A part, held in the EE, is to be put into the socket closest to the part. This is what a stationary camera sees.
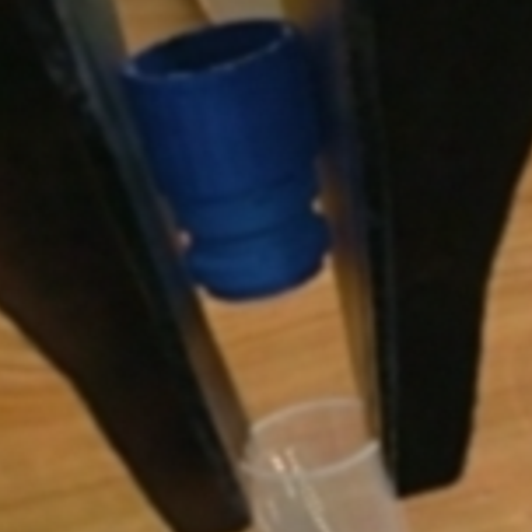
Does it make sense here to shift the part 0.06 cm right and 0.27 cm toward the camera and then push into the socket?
Yes. It's already straight, so go ahead.
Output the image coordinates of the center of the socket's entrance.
(310, 437)
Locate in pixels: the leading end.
(264, 276)
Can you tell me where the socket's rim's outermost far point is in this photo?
(303, 406)
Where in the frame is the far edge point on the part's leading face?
(258, 251)
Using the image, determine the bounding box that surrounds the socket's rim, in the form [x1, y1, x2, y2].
[239, 402, 382, 473]
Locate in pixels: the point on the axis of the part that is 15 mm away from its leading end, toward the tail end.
(214, 72)
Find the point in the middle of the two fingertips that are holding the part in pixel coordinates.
(286, 377)
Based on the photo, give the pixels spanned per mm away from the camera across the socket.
5.8
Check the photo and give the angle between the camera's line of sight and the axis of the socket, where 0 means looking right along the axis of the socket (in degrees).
64°
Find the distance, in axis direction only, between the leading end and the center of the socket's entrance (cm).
1.24 cm
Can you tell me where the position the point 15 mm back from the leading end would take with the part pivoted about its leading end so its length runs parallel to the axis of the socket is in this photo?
(215, 73)
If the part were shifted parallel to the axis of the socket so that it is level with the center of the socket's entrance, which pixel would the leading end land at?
(300, 424)
